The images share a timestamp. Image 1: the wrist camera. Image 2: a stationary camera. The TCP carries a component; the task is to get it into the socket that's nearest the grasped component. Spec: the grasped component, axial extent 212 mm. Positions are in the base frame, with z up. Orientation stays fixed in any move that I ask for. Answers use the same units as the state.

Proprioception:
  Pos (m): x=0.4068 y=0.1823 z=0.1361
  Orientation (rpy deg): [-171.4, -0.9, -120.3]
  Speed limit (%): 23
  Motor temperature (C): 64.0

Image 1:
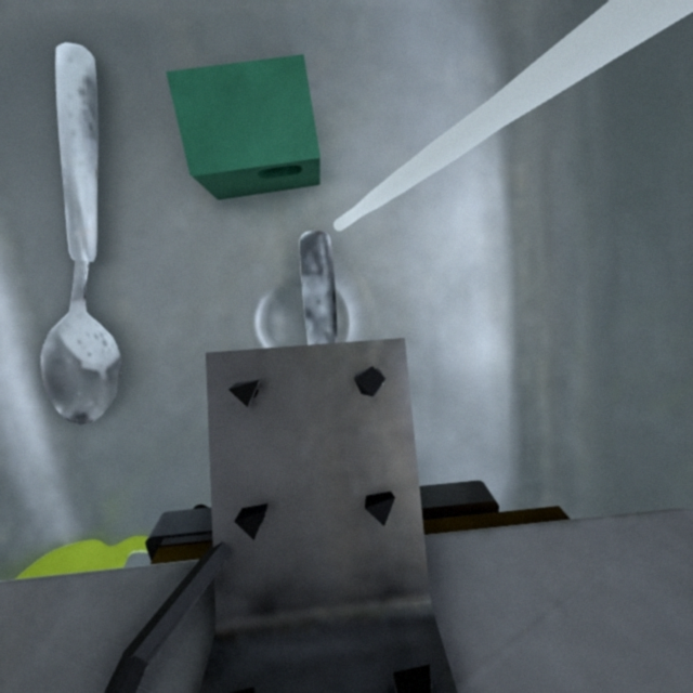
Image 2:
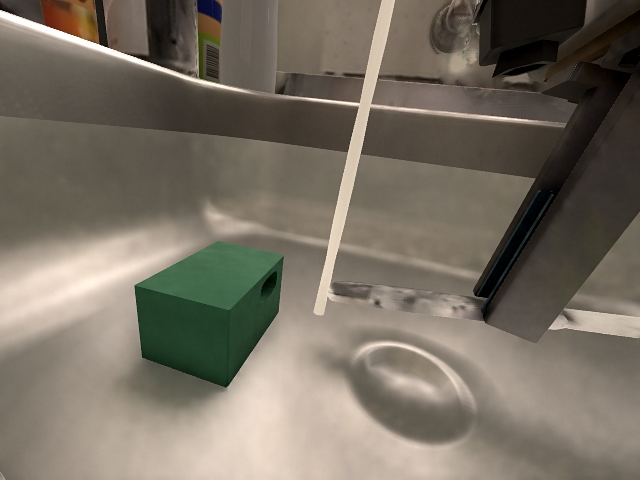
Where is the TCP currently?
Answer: x=0.4068 y=0.1823 z=0.1361
